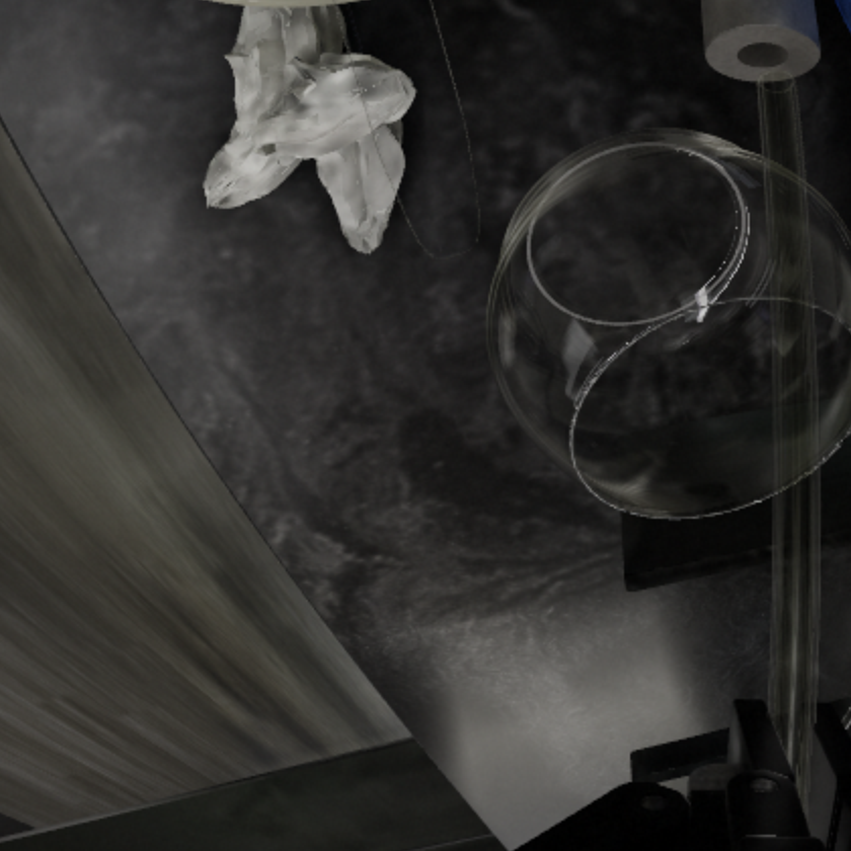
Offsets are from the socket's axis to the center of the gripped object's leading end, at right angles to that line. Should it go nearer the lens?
No

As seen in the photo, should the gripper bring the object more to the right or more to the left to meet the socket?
It should bring it more to the left.

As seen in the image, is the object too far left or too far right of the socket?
Too far right

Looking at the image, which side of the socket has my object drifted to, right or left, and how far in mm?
Right, 2.8 mm

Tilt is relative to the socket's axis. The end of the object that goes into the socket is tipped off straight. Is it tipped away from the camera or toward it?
away

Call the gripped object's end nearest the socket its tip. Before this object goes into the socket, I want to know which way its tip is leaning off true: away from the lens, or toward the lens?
Away from the lens

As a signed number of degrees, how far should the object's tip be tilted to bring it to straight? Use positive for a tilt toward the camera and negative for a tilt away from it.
+12°
